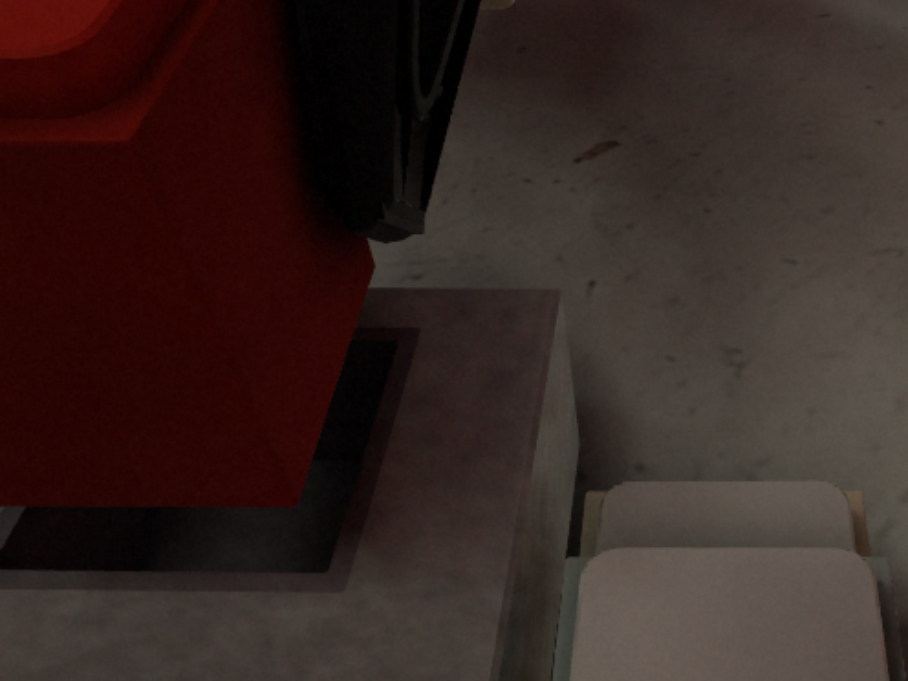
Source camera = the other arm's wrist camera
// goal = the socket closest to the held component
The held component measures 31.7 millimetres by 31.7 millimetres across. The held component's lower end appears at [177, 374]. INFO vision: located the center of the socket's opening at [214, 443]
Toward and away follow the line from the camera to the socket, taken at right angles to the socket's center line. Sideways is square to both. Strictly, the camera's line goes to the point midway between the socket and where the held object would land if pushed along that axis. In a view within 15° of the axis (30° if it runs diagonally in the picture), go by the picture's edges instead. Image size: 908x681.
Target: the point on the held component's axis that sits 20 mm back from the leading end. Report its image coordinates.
[94, 211]
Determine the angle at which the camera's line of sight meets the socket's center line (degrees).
47
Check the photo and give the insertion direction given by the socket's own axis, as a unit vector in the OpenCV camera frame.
[0.00, 0.72, 0.69]
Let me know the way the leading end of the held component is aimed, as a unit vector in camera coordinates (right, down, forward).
[0.01, 0.70, 0.72]
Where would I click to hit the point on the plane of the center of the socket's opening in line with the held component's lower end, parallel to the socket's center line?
[220, 465]
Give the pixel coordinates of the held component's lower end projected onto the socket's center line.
[172, 353]
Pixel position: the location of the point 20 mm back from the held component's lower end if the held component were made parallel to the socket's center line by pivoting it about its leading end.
[98, 205]
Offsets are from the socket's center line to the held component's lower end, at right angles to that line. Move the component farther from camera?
Yes
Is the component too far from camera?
No
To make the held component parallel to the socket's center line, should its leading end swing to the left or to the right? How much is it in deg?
1° left
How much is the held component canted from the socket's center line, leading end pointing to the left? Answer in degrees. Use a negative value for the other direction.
-1
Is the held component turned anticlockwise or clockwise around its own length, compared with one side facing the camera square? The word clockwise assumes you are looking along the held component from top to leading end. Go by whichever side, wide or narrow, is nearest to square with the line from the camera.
Clockwise
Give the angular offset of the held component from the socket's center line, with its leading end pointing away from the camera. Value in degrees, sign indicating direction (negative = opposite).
2
